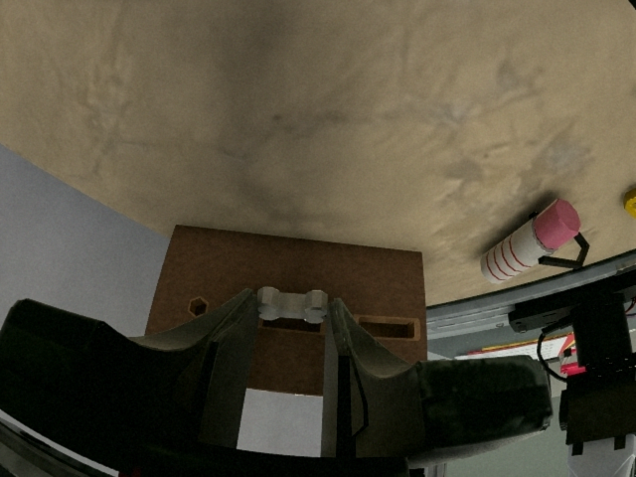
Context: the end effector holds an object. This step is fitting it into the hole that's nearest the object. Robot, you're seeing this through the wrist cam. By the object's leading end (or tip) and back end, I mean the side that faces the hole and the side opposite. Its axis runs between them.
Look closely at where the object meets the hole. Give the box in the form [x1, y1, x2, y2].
[240, 260, 370, 390]
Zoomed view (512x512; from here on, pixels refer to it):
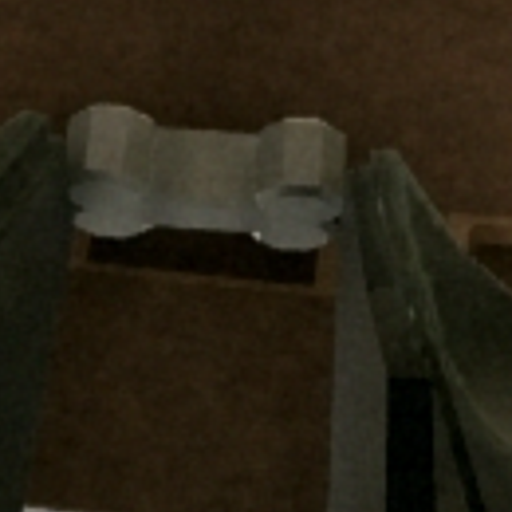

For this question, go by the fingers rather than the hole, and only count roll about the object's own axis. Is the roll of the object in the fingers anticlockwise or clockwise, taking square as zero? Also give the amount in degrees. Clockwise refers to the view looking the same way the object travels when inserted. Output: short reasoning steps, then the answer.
Across its leading end, its midline runs from (87, 200) to (321, 217)
Square in the fingers, that would run from (87, 198) to (321, 219)
So it's rolled about 1° anticlockwise
So: anticlockwise, 1°

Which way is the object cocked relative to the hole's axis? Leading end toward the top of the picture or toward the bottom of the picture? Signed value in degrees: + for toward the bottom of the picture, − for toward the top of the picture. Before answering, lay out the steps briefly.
Leading end at (204, 209)
10 mm back along its center line: (204, 174)
If it were straight, that would be at (205, 186)
The difference has a component of 12.4 px toward the top of the picture
At about 8.14 px/mm, that's 12.4 / 8.14 = 1.5 mm
Its back end leans asin(1.5 / 10) = 9° that way, so its leading end points toward the bottom of the picture
So: +9

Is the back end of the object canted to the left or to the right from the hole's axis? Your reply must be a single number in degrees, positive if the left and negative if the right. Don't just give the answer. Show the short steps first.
Leading end at (204, 209)
10 mm back along its center line: (204, 174)
If it were straight, that would be at (205, 186)
The difference has a component of 1.3 px to the left
At about 8.57 px/mm, that's 1.3 / 8.57 = 0.2 mm
Its back end leans asin(0.2 / 10) = 1° that way, so its leading end points to the right
So: +1

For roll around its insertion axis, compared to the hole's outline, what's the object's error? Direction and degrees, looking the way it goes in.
Counterclockwise 2°

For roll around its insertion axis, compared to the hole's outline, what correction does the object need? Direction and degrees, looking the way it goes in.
Clockwise 2°

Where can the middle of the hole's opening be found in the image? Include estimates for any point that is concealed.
(203, 236)

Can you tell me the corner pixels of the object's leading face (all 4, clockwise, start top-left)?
(92, 164), (322, 181), (320, 254), (83, 237)

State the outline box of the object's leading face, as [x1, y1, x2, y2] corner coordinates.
[83, 164, 322, 254]

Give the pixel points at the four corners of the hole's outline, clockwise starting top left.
(89, 184), (327, 210), (321, 287), (78, 260)

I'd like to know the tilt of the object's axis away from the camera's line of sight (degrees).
24°

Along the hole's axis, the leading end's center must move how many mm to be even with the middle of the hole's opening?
Can't tell exactly from nearly end-on: probably 8 to 26 mm. A side view would settle it.

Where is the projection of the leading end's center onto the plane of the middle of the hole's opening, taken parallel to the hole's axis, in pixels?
(202, 239)
